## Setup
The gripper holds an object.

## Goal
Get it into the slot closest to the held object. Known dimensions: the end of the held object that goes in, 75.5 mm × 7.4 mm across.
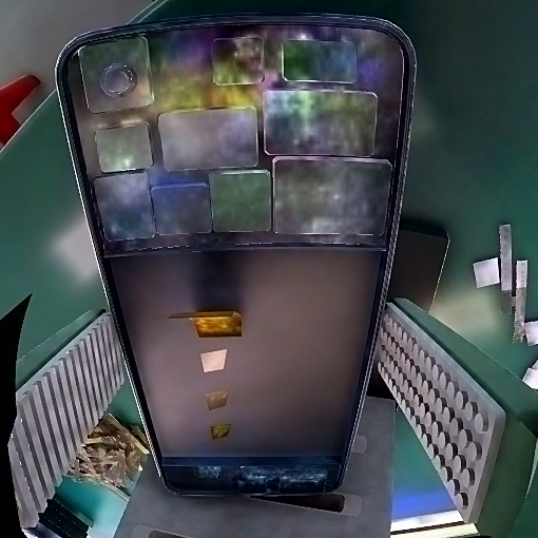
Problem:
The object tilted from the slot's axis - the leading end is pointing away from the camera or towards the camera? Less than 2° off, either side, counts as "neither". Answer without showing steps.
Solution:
neither

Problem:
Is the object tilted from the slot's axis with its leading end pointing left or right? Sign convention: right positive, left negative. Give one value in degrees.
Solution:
0

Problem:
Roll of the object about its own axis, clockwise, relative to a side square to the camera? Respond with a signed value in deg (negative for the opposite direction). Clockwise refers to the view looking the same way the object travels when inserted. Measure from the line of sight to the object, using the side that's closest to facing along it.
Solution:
2

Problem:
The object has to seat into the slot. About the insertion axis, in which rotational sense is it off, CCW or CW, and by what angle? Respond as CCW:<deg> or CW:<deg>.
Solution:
CCW:12

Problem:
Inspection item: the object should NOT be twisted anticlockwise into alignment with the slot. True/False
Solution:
True

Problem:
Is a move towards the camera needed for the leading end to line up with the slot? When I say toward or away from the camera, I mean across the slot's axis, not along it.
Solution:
No

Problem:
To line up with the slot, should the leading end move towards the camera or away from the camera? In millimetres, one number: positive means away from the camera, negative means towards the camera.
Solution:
2

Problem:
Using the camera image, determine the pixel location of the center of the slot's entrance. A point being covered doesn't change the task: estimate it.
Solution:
[256, 489]

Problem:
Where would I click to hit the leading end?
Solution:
[252, 490]

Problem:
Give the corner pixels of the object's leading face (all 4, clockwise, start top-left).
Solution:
[176, 482], [328, 482], [330, 496], [175, 497]

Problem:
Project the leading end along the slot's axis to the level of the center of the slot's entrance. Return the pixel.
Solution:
[252, 492]

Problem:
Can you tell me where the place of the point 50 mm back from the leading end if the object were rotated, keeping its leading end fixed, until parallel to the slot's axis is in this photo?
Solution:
[250, 415]
